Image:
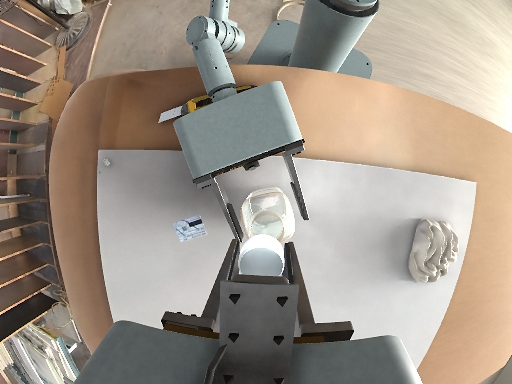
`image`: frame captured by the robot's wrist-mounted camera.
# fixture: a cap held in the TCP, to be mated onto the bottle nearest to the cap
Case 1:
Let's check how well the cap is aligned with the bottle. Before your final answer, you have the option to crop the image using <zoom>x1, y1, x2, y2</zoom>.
<zoom>210, 190, 310, 290</zoom>
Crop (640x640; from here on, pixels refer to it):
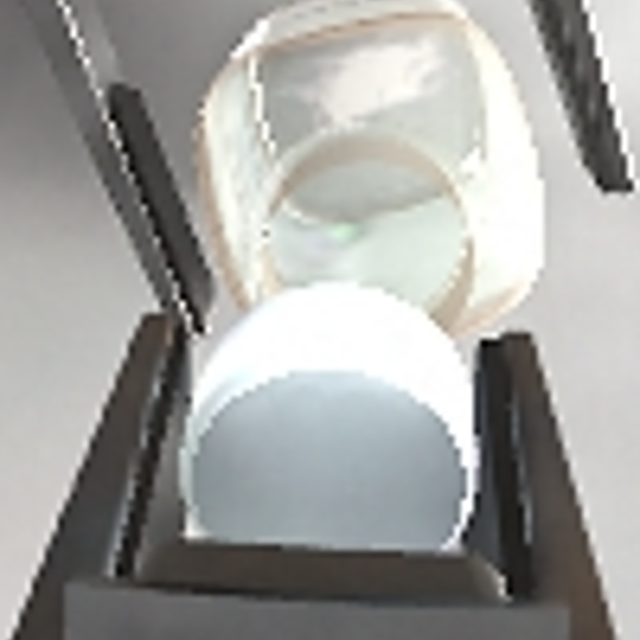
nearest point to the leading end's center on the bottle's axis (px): (368, 317)

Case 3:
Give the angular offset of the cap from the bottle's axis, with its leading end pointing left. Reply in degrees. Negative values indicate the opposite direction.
-1

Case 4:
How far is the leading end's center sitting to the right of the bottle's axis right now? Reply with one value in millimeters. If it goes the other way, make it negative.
-5

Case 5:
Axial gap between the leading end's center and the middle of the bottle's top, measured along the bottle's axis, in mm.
Can't tell exactly from nearly end-on: roughly 19 to 42 mm. A look from the side would help.
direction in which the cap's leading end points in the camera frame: [0.06, -0.25, 0.97]
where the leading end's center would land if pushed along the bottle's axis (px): (336, 347)
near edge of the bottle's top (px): (369, 160)

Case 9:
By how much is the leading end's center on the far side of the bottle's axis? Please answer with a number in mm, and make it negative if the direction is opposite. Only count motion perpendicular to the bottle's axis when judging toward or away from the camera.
13

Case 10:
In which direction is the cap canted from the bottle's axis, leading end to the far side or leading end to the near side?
near side
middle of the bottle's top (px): (367, 266)
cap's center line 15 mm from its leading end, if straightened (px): (331, 447)
